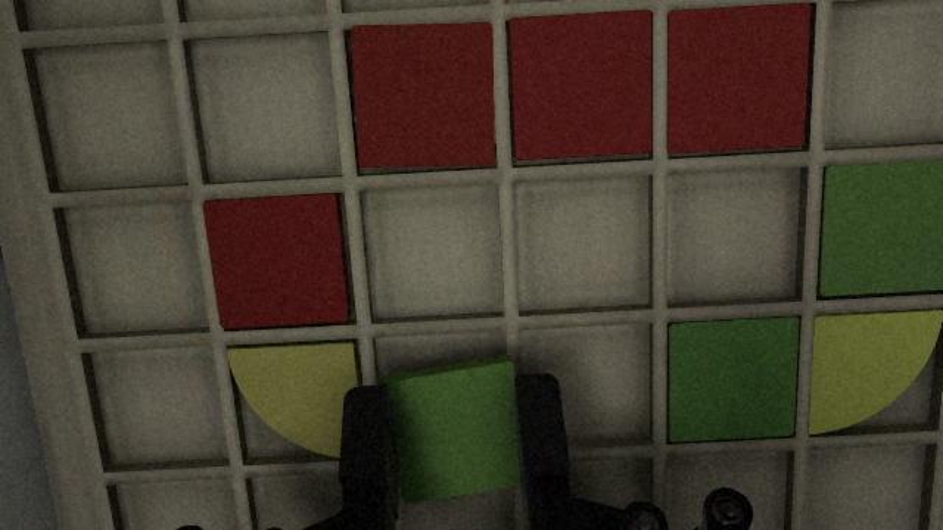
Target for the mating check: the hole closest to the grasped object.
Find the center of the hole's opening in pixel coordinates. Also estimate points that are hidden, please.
(443, 396)
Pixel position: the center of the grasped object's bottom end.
(457, 426)
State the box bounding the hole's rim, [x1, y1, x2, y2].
[371, 330, 512, 459]
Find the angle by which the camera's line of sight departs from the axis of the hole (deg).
24
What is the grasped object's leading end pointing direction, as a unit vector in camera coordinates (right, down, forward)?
[-0.01, -0.24, 0.97]
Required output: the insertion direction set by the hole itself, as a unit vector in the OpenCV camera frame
[0.00, -0.24, 0.97]
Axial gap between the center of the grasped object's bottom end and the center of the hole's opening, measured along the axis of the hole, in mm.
7 mm
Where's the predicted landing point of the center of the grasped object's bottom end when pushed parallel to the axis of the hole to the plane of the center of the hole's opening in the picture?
(457, 410)
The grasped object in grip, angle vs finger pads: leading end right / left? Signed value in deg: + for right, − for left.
0
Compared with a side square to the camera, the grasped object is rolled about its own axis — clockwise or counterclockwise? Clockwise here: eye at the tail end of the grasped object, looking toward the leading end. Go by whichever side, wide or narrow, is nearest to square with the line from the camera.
counterclockwise
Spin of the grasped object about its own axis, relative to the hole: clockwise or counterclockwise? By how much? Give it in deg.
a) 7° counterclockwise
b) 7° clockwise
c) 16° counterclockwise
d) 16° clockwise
a
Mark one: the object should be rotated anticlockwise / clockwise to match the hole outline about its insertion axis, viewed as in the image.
clockwise
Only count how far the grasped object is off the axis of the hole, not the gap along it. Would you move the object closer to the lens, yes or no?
Yes
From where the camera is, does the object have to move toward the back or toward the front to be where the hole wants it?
front
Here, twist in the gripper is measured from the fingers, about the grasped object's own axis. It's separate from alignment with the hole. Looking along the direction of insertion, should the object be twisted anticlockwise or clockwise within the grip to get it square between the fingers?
clockwise
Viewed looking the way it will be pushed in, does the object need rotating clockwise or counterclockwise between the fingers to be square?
clockwise
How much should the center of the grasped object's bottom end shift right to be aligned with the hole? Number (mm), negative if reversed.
-3
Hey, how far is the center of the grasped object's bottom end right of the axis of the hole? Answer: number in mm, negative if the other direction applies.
3
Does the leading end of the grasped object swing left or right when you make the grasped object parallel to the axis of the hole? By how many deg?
1° right
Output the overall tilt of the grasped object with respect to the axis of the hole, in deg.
1
